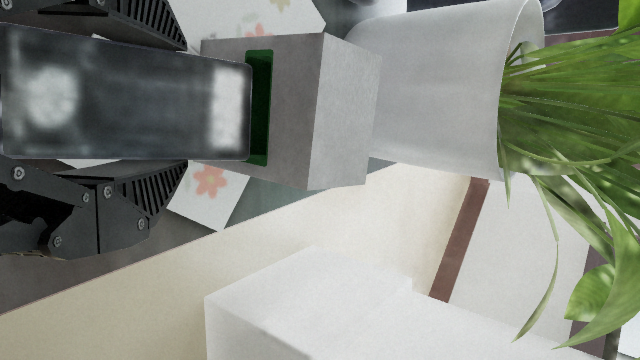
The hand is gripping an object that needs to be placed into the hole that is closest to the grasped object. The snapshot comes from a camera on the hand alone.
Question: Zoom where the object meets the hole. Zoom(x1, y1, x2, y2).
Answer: zoom(0, 0, 350, 350)
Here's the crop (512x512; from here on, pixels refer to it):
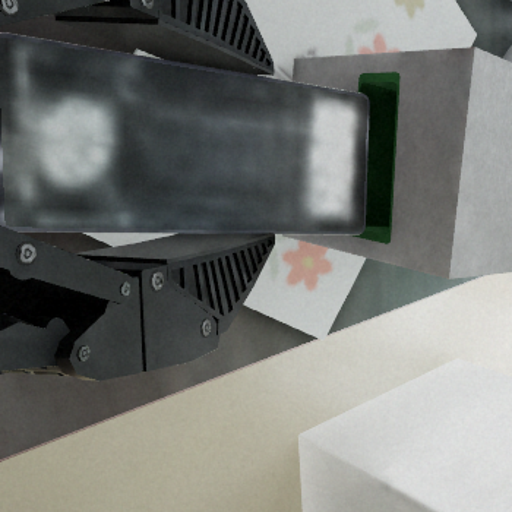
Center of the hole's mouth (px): [374, 157]
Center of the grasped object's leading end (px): [359, 165]
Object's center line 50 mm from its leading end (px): [225, 153]
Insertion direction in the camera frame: [0.61, -0.05, 0.79]
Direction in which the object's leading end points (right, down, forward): [0.80, -0.02, 0.59]
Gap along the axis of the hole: 4.3 mm

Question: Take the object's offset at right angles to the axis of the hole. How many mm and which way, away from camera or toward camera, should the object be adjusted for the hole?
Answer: 3.4 mm toward the camera.

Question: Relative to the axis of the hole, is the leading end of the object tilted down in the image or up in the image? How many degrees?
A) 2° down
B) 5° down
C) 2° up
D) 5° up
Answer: C

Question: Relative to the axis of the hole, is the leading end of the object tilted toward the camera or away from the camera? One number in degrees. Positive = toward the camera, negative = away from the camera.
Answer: 16

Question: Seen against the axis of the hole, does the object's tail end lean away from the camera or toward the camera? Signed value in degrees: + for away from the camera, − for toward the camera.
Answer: 16

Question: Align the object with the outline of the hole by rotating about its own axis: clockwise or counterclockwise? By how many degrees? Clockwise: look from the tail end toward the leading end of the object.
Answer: Clockwise, 1°
